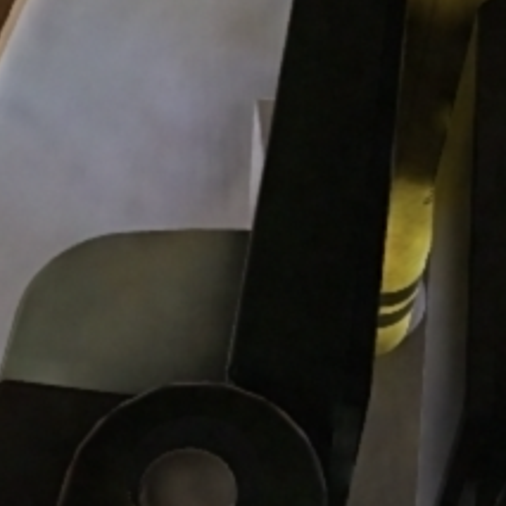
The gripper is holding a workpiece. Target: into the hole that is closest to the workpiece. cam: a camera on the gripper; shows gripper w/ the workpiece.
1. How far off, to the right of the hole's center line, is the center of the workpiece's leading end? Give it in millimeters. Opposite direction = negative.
0
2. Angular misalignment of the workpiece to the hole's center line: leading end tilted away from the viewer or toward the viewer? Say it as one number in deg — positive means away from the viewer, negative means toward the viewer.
-4.2
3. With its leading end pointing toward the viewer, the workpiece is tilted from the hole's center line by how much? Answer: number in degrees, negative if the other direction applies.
4.2
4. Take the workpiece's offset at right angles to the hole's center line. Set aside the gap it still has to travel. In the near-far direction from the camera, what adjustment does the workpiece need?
Move it farther from the camera.
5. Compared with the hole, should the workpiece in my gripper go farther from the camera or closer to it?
It should go farther from the camera.
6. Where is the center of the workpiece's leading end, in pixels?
x=365, y=319
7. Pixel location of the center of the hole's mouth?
x=372, y=295
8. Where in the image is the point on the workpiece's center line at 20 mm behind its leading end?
x=390, y=208
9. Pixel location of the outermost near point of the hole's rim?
x=360, y=343
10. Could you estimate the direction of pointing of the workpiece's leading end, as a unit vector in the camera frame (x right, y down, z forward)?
[-0.11, 0.56, 0.82]
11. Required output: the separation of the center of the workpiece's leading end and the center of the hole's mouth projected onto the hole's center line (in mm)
1
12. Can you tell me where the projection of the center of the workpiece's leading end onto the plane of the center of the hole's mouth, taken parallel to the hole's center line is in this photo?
x=364, y=323
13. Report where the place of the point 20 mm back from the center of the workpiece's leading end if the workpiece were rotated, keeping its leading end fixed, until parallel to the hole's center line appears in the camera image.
x=389, y=224
